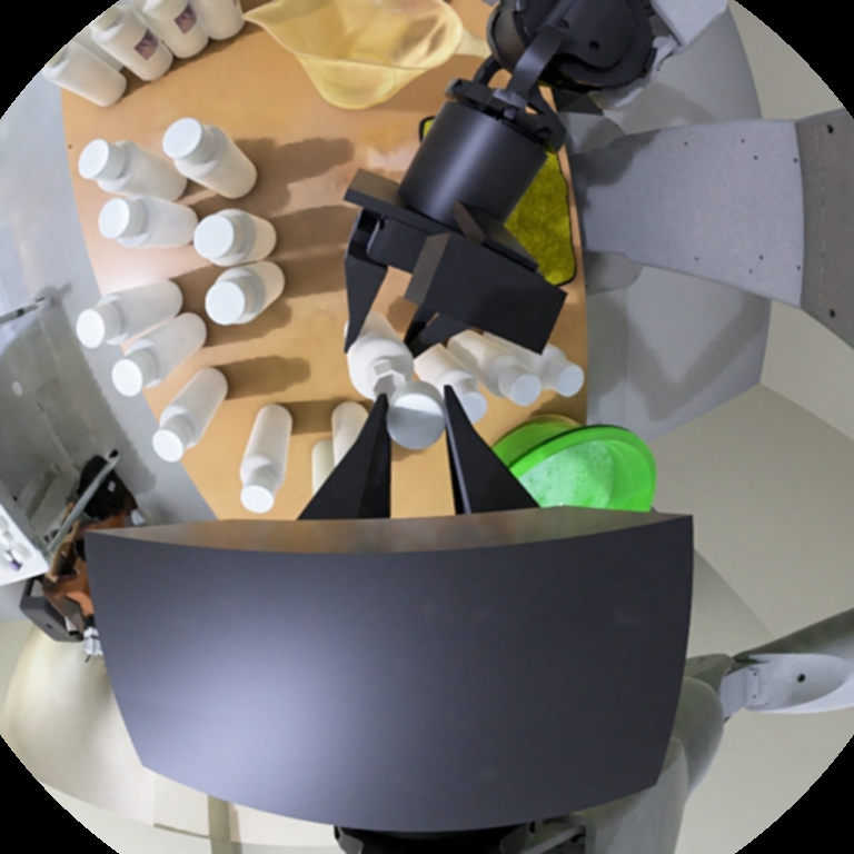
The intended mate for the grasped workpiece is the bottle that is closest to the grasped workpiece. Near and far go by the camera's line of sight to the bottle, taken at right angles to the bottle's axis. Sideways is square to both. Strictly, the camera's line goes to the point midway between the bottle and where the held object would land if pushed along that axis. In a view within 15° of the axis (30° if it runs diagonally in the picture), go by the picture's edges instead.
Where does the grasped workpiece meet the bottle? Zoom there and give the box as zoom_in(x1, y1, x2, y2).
zoom_in(330, 320, 480, 470)
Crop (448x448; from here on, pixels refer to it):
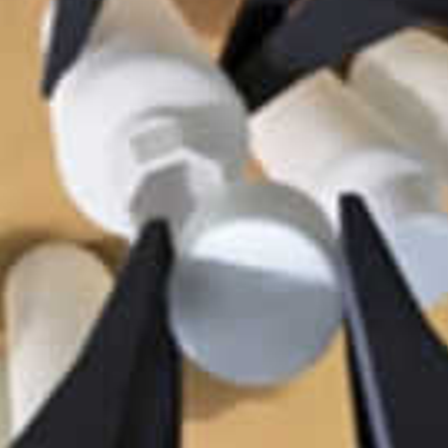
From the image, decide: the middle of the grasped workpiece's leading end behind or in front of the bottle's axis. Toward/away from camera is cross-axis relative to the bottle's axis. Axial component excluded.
Behind
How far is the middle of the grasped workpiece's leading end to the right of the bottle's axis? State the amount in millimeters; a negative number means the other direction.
8
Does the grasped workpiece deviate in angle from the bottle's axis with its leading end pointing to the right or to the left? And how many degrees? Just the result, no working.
10.5° right
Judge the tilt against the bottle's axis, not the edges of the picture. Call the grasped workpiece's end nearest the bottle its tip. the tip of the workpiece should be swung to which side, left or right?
left
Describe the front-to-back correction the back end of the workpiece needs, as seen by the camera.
Leaning away from the camera
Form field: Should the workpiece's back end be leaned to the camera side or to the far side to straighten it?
The back end should be leaned 12.1° to the far side.
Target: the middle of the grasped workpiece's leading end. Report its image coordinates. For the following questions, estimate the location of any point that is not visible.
[259, 255]
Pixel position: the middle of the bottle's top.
[180, 208]
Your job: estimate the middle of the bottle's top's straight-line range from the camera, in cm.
17.4 cm
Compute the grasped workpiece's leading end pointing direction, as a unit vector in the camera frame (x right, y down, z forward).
[0.00, -0.37, 0.93]
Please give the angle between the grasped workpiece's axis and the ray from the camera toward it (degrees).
18.2
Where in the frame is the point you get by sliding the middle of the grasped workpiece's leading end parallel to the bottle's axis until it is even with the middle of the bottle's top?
[247, 232]
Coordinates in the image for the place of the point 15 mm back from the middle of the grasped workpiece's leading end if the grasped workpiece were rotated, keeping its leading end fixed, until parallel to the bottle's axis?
[283, 298]
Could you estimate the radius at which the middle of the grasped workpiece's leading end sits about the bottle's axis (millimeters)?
12
